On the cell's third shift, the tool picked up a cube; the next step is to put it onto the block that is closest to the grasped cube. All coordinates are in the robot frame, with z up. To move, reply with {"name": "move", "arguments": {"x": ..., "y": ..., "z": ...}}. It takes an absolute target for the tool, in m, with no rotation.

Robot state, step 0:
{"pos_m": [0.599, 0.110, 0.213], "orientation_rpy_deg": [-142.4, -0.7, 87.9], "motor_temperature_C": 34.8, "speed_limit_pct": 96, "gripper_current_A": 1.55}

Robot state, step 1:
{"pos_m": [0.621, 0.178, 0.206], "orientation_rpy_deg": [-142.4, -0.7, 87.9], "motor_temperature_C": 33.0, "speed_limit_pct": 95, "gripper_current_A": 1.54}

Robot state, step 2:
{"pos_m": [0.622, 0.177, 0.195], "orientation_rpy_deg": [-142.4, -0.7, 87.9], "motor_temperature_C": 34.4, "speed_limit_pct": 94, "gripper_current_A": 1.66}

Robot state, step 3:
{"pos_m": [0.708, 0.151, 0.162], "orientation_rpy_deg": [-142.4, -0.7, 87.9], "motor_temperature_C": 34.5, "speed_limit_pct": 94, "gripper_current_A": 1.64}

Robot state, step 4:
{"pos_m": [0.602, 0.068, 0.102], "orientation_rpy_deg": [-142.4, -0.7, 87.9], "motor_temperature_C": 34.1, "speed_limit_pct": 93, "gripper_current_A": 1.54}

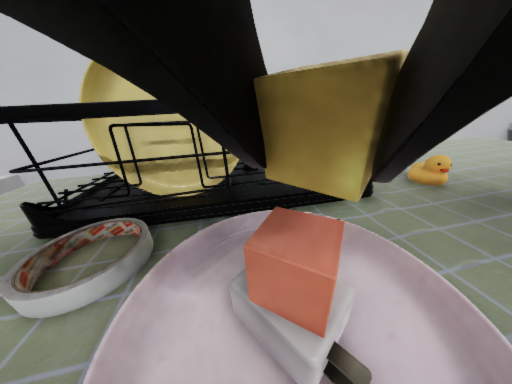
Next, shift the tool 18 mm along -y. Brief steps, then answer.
Now at [0.602, 0.068, 0.102]
Move by [0.000, -0.018, 0.000]
x: 0.602 + 0.000 = 0.602
y: 0.068 - 0.018 = 0.050
z: 0.102 + 0.000 = 0.102
Final answer: {"name": "move", "arguments": {"x": 0.602, "y": 0.050, "z": 0.102}}
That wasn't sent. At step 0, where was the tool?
[0.599, 0.110, 0.213]
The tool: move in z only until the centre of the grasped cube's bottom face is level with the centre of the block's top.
{"name": "move", "arguments": {"x": 0.602, "y": 0.068, "z": 0.076}}
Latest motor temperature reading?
34.1 C
